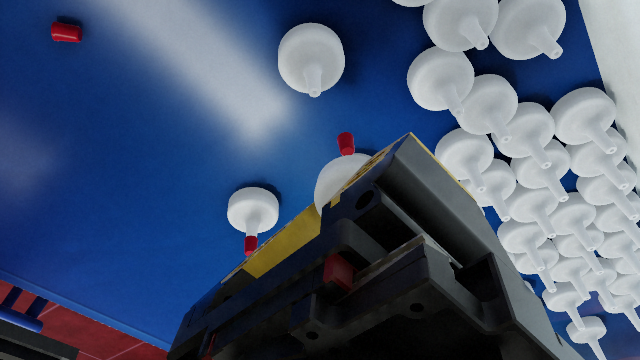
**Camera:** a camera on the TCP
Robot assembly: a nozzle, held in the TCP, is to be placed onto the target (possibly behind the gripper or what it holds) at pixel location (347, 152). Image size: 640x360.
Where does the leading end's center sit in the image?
[354, 187]
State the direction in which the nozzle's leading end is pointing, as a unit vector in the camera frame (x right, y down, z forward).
[0.14, -0.53, 0.84]
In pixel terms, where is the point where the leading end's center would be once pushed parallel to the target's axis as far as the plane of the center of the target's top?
[347, 149]
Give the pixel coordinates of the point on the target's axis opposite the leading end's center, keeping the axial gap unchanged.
[354, 190]
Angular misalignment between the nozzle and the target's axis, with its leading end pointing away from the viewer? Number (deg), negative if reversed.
12
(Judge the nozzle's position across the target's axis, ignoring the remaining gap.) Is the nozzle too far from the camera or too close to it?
Too close to the camera, by 1.8 mm.
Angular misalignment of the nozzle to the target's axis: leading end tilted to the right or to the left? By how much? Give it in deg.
10 deg right
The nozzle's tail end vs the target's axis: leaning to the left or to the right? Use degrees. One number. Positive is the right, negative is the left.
-10
